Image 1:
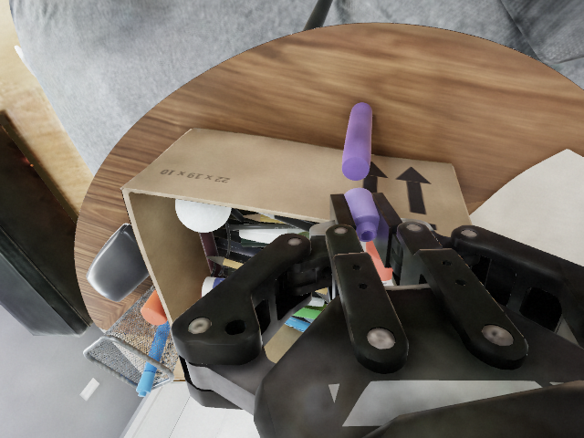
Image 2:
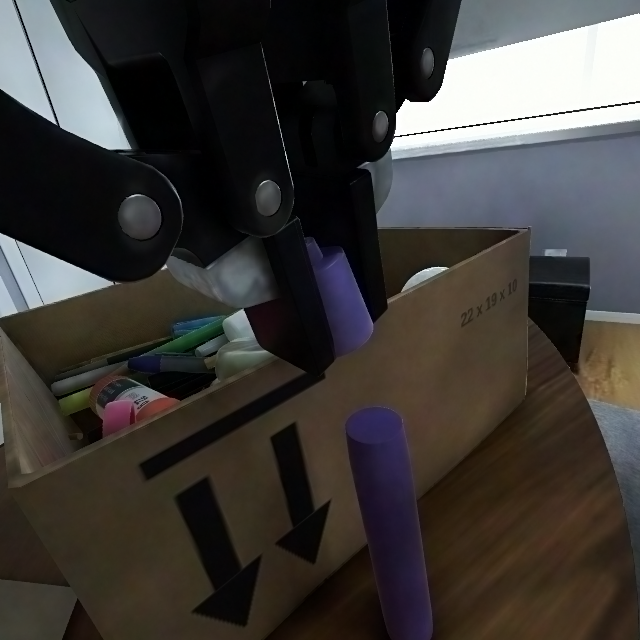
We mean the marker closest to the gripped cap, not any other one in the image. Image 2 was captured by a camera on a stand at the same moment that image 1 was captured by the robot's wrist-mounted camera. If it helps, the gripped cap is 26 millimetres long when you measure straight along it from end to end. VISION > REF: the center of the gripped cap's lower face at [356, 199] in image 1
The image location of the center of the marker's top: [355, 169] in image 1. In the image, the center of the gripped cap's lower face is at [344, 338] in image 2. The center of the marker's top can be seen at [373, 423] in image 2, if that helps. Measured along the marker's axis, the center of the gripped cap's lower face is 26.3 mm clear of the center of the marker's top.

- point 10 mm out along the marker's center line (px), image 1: [354, 178]
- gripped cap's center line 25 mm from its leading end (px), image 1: [366, 234]
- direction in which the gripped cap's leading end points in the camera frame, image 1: [-0.03, -0.70, 0.71]
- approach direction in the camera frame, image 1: [0.22, -0.60, 0.76]
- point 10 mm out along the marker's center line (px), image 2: [368, 392]
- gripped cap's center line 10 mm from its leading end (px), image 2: [326, 305]
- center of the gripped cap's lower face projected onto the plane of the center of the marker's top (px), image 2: [359, 425]
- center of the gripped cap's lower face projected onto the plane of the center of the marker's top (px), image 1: [360, 173]
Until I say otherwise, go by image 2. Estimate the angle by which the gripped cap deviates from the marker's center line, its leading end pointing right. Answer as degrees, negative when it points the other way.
15
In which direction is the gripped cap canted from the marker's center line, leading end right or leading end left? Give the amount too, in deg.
right, 15 degrees
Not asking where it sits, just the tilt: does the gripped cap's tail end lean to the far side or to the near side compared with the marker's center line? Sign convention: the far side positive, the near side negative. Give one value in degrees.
-5
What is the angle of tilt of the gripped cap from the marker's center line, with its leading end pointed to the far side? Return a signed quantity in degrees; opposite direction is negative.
5
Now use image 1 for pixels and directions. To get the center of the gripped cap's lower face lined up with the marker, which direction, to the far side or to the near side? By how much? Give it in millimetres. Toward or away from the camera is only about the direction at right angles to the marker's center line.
near side, 2.5 mm
